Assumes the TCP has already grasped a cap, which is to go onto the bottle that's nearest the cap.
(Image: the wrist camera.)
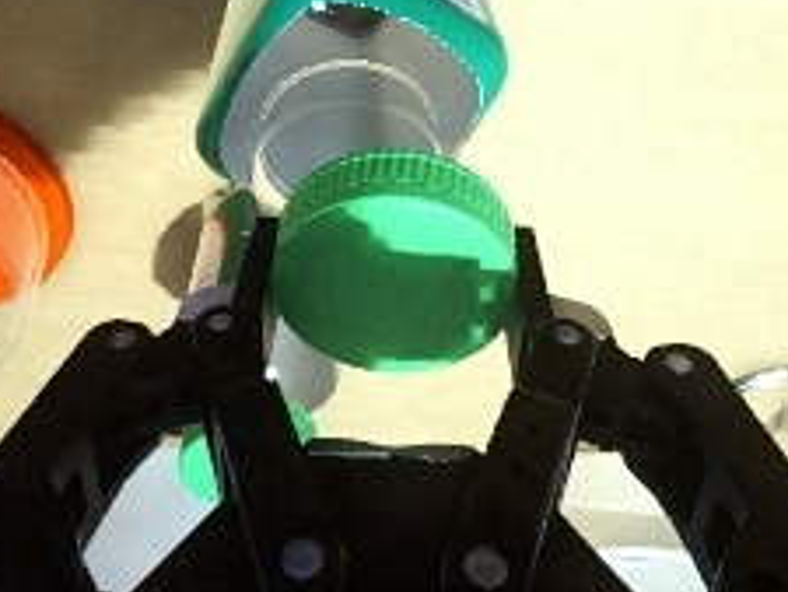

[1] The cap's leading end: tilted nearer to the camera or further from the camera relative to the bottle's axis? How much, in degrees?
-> nearer, 1°
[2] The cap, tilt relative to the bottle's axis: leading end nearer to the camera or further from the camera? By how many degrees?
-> nearer, 1°
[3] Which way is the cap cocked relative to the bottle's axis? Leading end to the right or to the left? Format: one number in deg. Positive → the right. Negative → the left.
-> 5
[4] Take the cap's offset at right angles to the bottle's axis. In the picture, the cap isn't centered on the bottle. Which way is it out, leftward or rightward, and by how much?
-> Rightward, 11 mm
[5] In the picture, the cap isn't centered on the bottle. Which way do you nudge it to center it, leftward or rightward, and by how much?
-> Leftward, 11 mm
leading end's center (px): (395, 243)
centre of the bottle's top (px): (349, 150)
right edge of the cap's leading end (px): (514, 244)
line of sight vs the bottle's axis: 35°
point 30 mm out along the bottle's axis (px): (349, 218)
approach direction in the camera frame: [-0.02, -0.54, 0.84]
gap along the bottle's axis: 36 mm
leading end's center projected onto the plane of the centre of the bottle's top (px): (388, 159)
